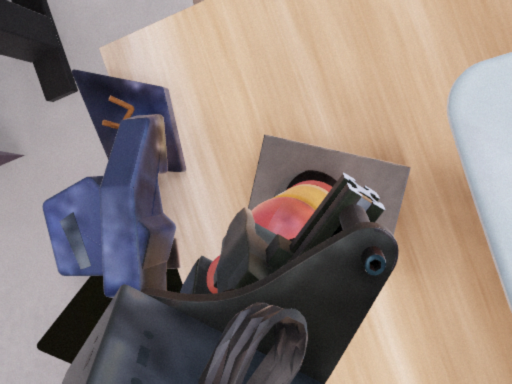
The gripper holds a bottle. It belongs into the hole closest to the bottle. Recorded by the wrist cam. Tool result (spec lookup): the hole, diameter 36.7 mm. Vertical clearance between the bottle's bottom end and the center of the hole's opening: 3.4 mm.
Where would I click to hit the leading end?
(313, 214)
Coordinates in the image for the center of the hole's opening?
(309, 208)
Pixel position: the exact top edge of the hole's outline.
(310, 170)
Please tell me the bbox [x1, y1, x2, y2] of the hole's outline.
[272, 170, 348, 246]
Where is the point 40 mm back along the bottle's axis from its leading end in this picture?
(291, 233)
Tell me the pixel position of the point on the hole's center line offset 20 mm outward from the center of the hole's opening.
(303, 212)
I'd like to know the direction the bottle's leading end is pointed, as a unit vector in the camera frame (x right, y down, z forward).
[0.31, -0.15, 0.94]
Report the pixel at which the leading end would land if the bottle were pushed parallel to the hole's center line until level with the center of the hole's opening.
(314, 213)
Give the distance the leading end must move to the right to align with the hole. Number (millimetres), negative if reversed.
-2.2
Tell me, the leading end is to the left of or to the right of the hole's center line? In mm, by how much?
right, 2.2 mm
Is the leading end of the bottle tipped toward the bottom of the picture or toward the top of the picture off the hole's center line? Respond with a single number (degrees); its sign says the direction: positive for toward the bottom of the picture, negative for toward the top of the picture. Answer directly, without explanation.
-6
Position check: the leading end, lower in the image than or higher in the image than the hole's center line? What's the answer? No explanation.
lower
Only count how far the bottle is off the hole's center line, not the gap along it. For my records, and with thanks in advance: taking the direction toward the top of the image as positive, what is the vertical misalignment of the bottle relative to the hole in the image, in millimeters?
-2.4 mm
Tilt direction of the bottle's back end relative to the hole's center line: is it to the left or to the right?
left
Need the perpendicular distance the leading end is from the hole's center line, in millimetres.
3.2 mm
